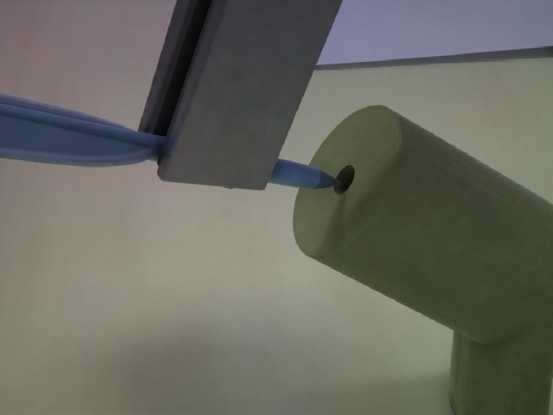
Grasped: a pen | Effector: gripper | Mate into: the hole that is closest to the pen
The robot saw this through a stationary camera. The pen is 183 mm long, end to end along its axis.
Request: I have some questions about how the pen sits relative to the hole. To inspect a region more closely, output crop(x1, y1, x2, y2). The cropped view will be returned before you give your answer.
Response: crop(280, 110, 400, 230)
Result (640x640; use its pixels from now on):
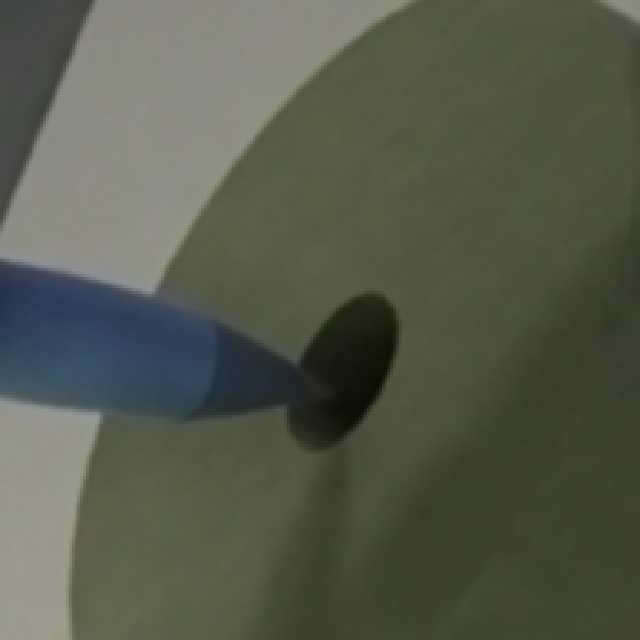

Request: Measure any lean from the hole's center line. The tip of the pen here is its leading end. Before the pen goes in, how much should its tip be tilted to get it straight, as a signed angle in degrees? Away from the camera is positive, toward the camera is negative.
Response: -9°

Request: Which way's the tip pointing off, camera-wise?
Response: Away from the camera.
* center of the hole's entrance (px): (342, 372)

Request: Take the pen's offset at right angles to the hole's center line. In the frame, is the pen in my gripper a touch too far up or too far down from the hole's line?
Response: down

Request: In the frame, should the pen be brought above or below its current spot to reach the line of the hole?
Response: Above
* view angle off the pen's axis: 54°
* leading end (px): (329, 391)
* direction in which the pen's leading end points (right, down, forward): [0.82, 0.14, 0.56]

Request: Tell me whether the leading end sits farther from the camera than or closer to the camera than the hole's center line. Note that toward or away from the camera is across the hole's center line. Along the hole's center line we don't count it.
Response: closer

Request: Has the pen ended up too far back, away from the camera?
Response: No
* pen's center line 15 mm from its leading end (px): (90, 348)
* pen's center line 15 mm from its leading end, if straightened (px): (99, 266)
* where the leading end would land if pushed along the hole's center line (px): (350, 403)

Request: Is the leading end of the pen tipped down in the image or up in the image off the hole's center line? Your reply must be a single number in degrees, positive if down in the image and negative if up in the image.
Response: -15
